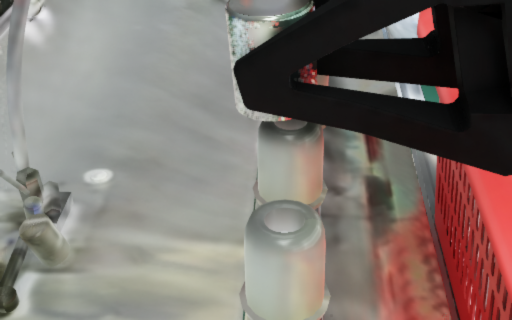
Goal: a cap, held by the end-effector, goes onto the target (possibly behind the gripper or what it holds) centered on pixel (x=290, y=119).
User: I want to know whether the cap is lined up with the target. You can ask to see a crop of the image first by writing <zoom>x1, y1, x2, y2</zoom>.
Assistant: <zoom>190, 0, 380, 190</zoom>
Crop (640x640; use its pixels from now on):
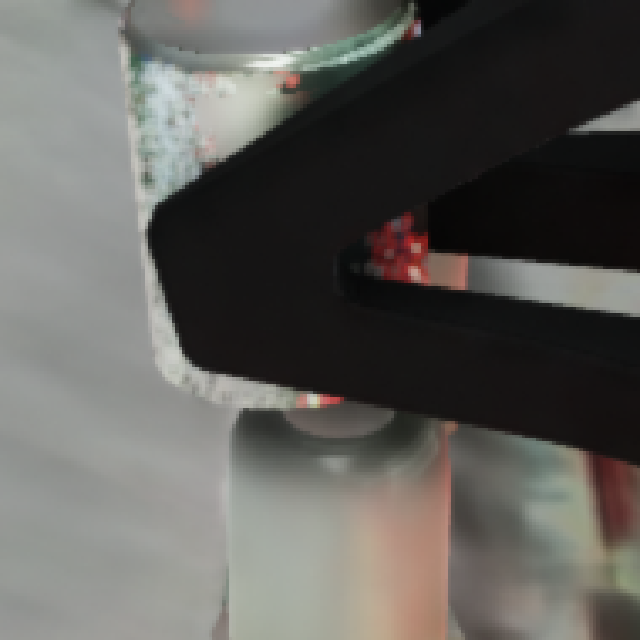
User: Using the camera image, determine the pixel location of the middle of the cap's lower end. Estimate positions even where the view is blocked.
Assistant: [291, 338]
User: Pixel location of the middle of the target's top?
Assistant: [339, 403]
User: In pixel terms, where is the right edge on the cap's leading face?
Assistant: [431, 331]
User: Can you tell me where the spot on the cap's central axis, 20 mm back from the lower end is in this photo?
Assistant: [276, 136]
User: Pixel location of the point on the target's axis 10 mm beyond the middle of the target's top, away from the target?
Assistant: [342, 305]
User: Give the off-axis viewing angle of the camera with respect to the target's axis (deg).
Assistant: 60°
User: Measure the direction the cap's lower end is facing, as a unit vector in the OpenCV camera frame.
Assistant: [0.08, 0.83, 0.55]
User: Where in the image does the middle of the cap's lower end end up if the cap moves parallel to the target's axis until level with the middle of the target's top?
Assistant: [290, 387]
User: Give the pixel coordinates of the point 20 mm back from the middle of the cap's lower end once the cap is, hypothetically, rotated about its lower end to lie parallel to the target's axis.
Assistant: [293, 135]
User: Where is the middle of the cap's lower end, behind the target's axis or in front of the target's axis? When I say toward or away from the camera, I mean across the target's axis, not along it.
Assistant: Behind
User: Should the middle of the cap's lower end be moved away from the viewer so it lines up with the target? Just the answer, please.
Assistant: No
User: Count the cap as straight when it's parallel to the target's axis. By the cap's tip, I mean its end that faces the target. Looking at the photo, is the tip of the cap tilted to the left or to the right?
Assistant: To the right.
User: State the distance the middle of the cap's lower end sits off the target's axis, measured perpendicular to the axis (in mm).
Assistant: 5 mm
